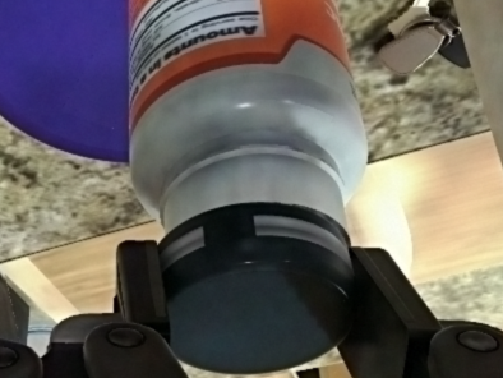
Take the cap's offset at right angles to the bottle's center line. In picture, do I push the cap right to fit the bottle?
Yes
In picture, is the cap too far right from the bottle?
No
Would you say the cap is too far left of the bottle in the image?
Yes
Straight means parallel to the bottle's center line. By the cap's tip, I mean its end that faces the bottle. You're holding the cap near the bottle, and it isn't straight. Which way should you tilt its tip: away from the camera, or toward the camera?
toward
